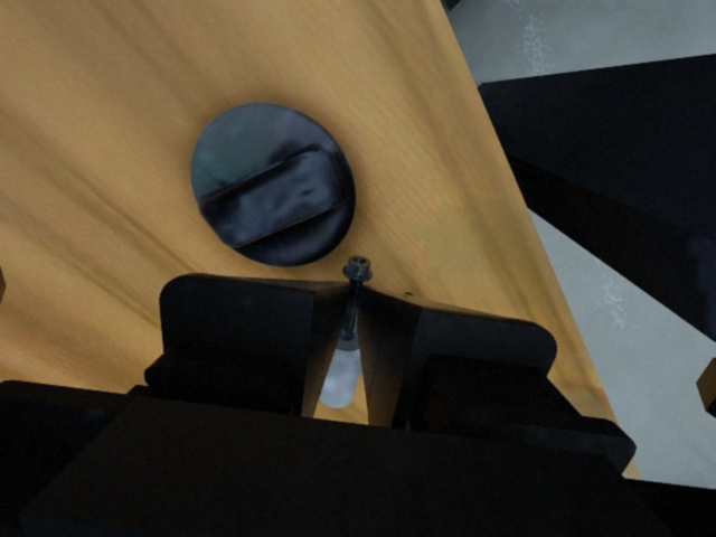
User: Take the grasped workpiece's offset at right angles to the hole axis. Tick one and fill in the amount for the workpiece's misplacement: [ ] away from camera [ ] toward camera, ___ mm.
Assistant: Away from camera, 1.9 mm
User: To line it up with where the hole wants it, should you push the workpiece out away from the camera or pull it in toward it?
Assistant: Pull in
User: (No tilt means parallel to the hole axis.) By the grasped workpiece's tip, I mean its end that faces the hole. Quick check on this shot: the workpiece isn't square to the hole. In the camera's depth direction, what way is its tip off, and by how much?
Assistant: Toward the camera, 4°
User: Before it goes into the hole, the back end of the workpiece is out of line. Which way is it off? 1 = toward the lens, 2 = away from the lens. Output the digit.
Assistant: 2
